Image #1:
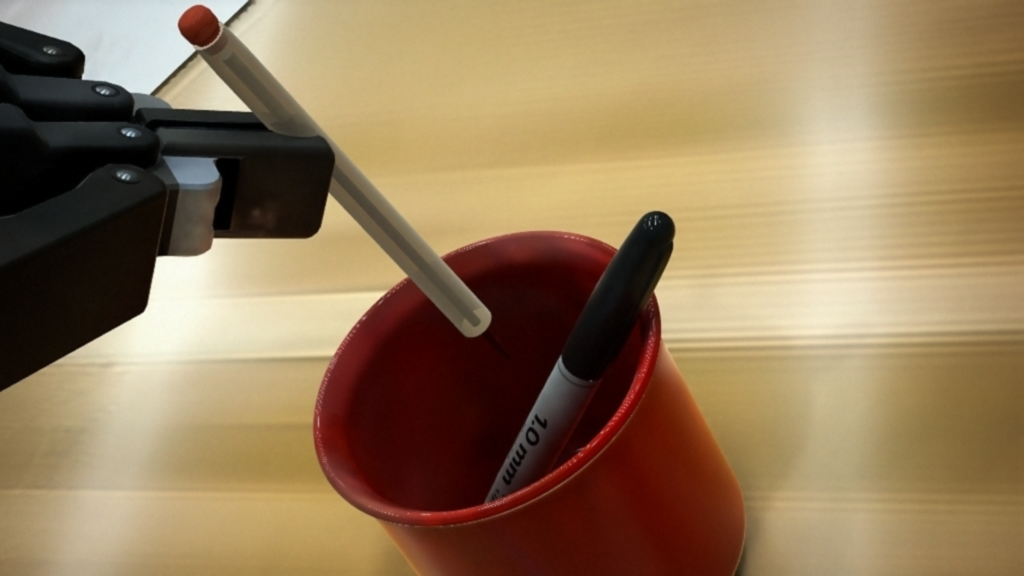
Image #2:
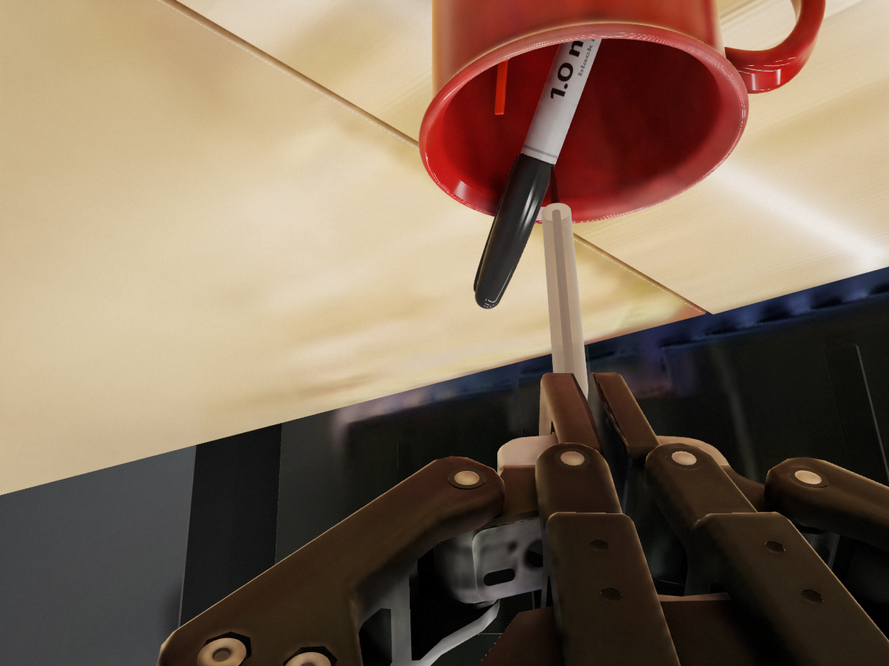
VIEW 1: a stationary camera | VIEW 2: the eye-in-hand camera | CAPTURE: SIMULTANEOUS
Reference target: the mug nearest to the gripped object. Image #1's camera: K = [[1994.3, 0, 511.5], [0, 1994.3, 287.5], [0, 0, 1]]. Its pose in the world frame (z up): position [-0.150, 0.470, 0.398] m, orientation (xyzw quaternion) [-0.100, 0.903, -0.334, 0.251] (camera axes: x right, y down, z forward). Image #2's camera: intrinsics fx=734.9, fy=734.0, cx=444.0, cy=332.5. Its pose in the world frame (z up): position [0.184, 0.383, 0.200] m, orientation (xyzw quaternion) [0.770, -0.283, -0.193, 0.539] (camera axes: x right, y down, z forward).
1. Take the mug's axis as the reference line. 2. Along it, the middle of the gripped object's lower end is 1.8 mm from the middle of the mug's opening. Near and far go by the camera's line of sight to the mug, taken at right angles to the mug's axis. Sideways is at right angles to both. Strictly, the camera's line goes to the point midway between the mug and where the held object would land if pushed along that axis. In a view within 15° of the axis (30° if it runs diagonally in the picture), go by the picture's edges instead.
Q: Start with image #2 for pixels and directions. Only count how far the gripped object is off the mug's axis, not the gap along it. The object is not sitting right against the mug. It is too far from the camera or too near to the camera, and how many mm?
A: Too far from the camera, by 5.1 mm.

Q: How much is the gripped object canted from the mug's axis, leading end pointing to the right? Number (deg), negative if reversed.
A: -1

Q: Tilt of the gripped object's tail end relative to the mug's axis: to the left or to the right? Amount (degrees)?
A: Right, 1°

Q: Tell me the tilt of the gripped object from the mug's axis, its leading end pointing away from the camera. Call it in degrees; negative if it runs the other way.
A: 8

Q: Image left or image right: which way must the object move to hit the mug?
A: Image right
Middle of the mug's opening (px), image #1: [480, 366]
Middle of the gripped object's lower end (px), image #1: [511, 360]
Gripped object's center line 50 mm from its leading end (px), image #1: [396, 237]
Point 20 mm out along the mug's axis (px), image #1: [445, 311]
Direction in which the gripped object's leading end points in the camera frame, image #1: [0.50, 0.56, 0.67]
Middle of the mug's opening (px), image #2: [578, 148]
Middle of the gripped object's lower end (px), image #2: [552, 167]
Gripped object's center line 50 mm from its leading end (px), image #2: [565, 319]
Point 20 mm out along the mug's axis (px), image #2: [583, 212]
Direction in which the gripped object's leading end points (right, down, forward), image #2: [0.01, -0.88, 0.48]
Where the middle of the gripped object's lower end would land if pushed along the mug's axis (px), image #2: [552, 161]
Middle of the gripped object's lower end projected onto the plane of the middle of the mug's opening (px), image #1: [514, 364]
